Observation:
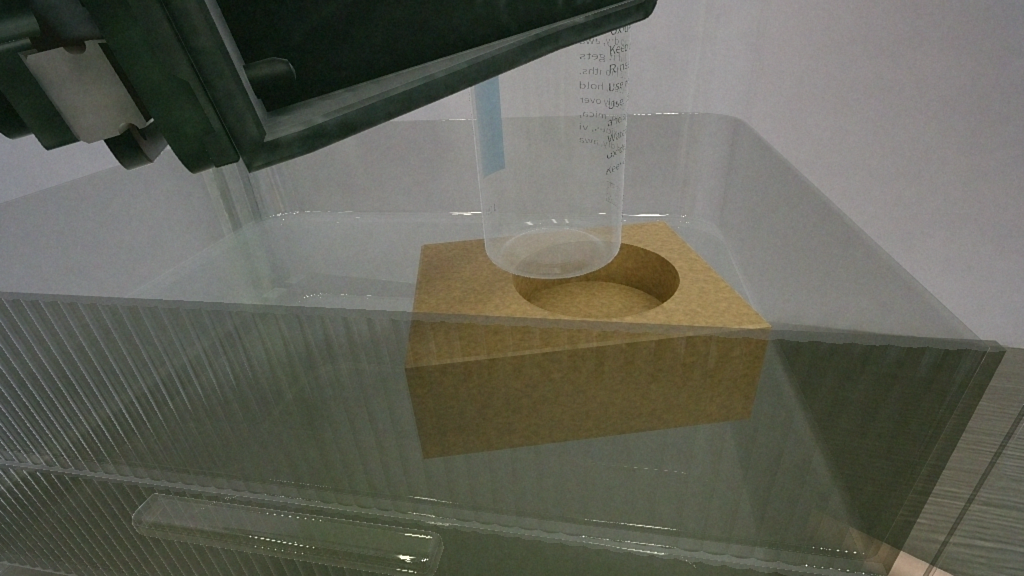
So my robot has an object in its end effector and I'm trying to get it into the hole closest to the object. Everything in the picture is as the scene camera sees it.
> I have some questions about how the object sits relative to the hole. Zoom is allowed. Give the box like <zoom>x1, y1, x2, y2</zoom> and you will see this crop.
<zoom>350, 0, 810, 460</zoom>
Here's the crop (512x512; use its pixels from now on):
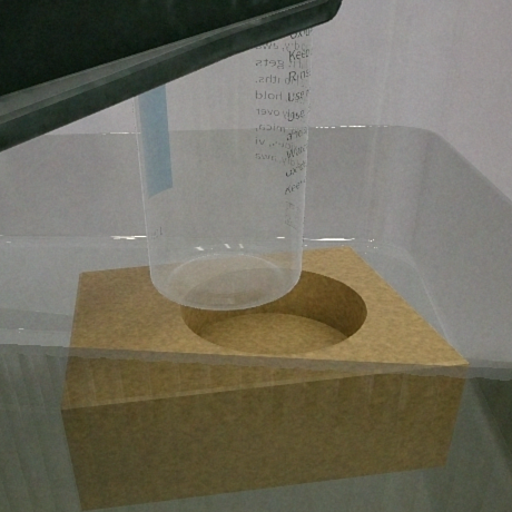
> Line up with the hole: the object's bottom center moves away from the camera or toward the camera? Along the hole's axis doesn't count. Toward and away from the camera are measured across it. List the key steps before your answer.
Bottom at [225, 278], hole at [271, 305]
Gap along the axis ≈ 1.9 mm
Pushed straight in, it lands at [225, 285]
Its miss has a component of 20.1 px away from the camera
Scale that way ≈ 1.84 px/mm
Offset = 20.1 / 1.84 = 10.9 mm
So: Toward
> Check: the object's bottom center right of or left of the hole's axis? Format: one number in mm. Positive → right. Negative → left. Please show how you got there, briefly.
Bottom at [225, 278], hole at [271, 305]
Gap along the axis ≈ 1.9 mm
Pushed straight in, it lands at [225, 285]
Its miss has a component of 45.7 px left
Scale that way ≈ 4.09 px/mm
Offset = 45.7 / 4.09 = 11.2 mm
So: -11.2
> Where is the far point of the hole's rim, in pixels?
[268, 267]
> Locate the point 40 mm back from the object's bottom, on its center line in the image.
[220, 113]
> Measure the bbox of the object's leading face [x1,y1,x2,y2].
[153, 250, 298, 314]
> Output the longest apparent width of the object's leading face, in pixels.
145 px
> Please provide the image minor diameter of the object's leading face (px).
64 px
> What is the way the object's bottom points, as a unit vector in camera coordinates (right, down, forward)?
[0.06, 0.86, 0.50]
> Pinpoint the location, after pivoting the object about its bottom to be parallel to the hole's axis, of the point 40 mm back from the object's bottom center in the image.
[221, 112]
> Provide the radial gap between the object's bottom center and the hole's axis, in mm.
15.6 mm
